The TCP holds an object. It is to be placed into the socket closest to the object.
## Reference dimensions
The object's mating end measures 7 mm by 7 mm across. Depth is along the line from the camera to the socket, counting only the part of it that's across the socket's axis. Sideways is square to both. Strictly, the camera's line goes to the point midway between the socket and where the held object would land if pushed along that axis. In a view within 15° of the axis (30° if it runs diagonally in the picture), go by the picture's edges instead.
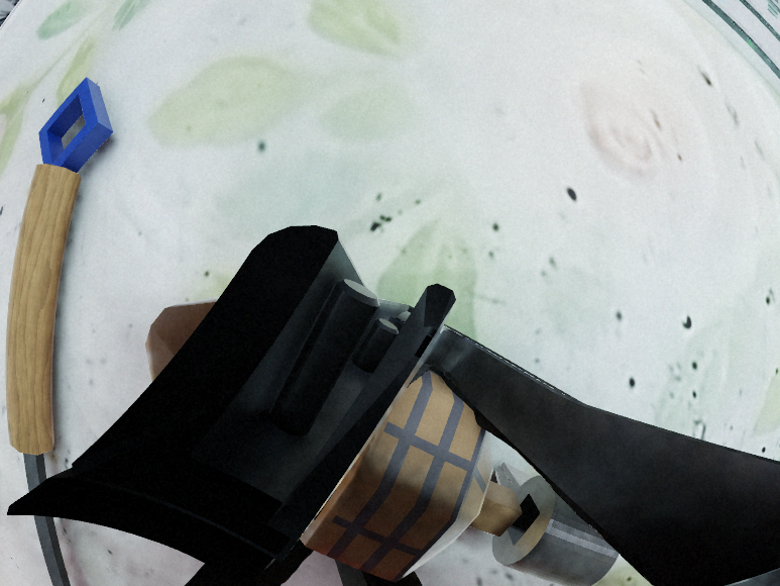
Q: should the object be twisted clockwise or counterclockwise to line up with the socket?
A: counterclockwise
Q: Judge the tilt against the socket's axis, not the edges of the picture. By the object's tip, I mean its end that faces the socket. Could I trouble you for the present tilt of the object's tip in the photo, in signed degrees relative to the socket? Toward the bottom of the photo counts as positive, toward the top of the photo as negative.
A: -3°
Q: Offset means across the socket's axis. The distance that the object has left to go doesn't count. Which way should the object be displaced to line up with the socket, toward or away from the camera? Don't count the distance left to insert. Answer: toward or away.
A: toward
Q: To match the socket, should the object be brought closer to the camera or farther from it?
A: Closer
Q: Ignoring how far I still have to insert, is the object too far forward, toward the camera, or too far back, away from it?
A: It's too far back.
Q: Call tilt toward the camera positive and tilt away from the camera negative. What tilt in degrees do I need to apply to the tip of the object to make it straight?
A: +6°
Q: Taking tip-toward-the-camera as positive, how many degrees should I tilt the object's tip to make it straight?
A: 6 degrees
